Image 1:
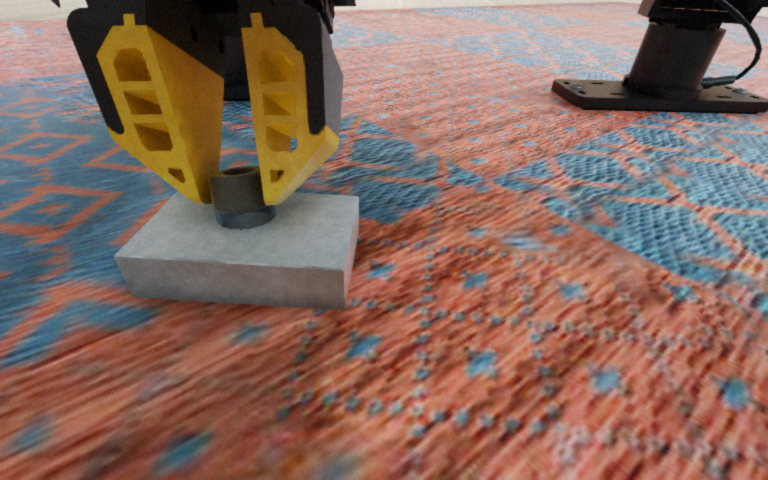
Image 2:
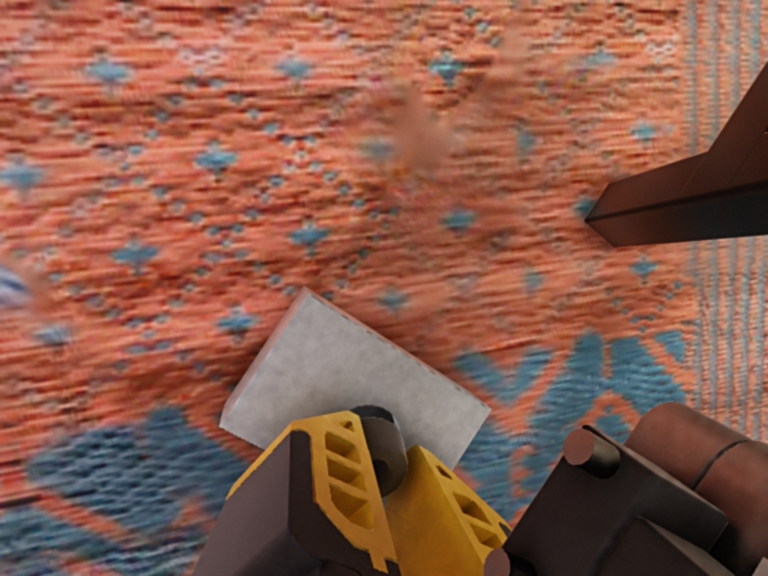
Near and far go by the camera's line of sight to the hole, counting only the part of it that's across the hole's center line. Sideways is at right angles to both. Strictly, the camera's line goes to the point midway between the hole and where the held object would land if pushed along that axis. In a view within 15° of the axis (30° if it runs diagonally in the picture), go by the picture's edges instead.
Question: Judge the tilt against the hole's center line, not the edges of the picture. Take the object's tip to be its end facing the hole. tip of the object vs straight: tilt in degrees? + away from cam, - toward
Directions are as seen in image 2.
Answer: -13°
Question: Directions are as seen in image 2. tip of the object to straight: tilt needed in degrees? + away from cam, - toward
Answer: +13°
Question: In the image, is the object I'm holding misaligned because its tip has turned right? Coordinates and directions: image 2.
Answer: Yes
